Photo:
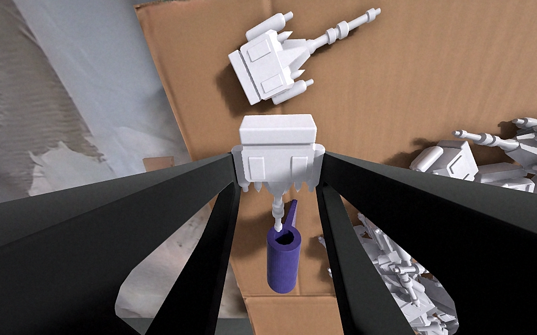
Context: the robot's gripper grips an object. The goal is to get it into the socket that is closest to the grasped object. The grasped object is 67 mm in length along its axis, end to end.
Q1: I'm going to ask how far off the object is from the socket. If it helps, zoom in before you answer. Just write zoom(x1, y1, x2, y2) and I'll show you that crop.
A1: zoom(240, 170, 340, 270)
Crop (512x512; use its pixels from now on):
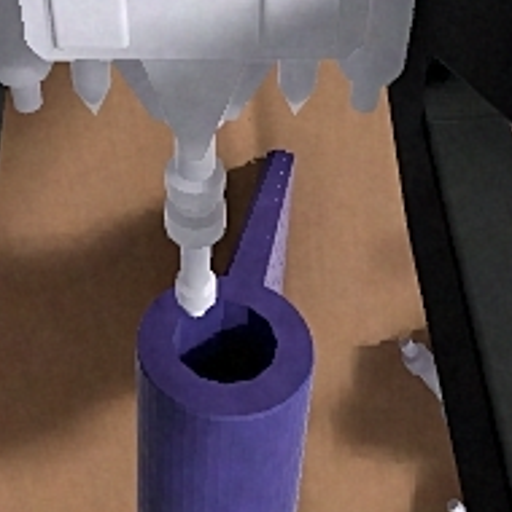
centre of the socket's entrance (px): (225, 340)
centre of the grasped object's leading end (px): (196, 308)
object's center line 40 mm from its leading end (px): (193, 30)
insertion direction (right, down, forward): [0.00, 0.89, 0.46]
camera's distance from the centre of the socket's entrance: 11.0 cm
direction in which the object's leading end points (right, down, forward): [0.04, 0.80, 0.60]
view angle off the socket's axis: 41.8°
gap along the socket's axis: 4.3 mm
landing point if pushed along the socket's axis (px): (195, 335)
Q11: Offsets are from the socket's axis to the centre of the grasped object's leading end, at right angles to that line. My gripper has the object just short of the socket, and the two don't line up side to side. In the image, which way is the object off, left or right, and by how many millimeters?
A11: Left, 3.4 mm
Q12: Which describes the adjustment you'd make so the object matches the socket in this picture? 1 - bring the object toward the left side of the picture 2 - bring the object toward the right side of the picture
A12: 2
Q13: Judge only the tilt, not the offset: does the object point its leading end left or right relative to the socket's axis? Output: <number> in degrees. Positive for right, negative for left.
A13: 1.3
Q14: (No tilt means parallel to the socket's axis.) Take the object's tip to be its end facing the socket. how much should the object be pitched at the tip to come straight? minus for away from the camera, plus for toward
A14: +9.7°
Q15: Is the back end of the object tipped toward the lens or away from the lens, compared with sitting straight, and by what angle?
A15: Toward the lens, 9.7°
